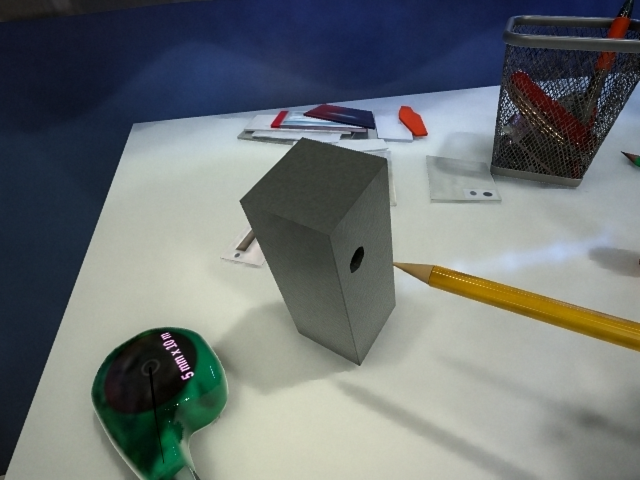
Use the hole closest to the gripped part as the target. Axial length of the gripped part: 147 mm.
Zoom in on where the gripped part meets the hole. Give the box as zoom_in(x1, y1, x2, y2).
zoom_in(320, 180, 510, 370)
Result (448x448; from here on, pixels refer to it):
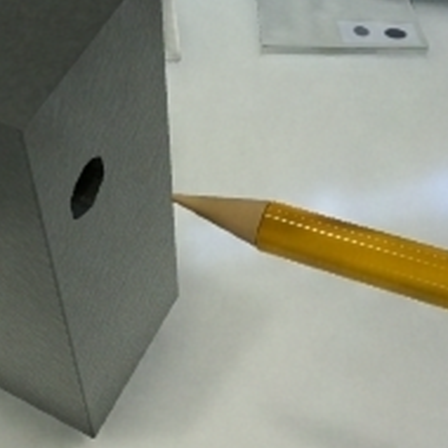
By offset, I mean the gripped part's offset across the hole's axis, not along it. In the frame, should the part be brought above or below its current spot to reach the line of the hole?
Below
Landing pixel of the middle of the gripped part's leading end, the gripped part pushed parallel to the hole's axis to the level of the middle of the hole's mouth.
(96, 167)
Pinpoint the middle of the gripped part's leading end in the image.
(171, 196)
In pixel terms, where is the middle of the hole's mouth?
(87, 188)
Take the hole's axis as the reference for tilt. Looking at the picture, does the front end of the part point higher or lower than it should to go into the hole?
lower
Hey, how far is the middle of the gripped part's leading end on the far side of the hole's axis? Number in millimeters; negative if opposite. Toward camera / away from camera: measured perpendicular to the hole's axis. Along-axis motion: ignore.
0.3
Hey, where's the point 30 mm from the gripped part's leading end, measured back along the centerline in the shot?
(383, 260)
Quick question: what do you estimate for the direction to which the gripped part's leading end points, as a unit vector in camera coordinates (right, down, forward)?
[-0.85, -0.25, 0.46]
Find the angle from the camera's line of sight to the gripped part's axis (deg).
73°
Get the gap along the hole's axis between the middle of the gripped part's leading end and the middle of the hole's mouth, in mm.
12.7 mm
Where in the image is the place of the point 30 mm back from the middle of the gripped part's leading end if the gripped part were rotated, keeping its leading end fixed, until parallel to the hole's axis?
(378, 276)
